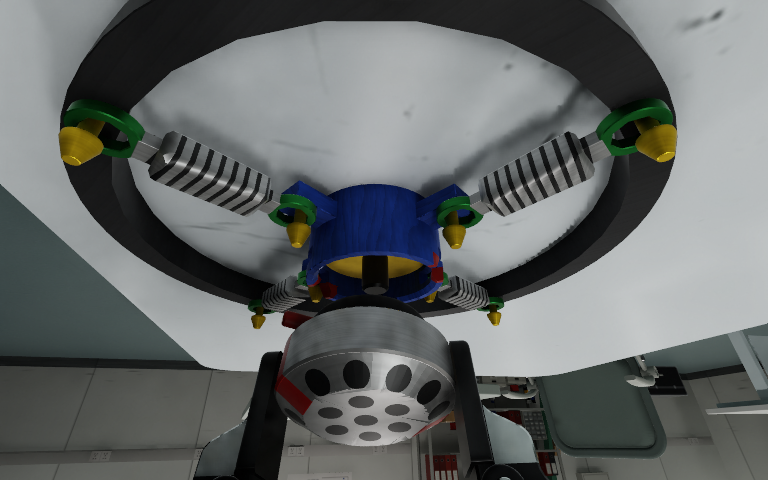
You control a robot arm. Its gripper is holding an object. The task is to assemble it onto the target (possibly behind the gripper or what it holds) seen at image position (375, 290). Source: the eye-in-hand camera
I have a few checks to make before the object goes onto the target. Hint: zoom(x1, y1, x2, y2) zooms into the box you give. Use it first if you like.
zoom(250, 200, 530, 480)
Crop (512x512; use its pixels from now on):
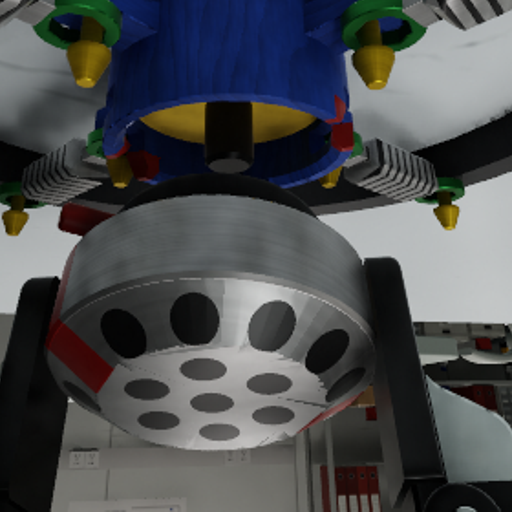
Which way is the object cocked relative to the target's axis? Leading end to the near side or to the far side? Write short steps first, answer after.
If it were straight, the object would be seen about 75° from end-on
It's seen about 54° from end-on
Its back end leans 75 - 54 = 21° to the near side, so its leading end points to the far side
Final answer: far side
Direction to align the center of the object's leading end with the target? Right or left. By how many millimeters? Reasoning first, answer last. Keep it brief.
Leading end at [217, 242], target at [228, 166]
Gap along the axis ≈ 18.3 mm
Pushed straight on, it lands at [217, 165]
Its miss has a component of 11.1 px left
Scale that way ≈ 4.17 px/mm
Offset = 11.1 / 4.17 = 2.7 mm
Final answer: right, 2.7 mm
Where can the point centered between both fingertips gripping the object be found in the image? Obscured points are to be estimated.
[214, 263]
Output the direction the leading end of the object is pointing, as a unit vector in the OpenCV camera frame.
[-0.01, -0.62, 0.78]
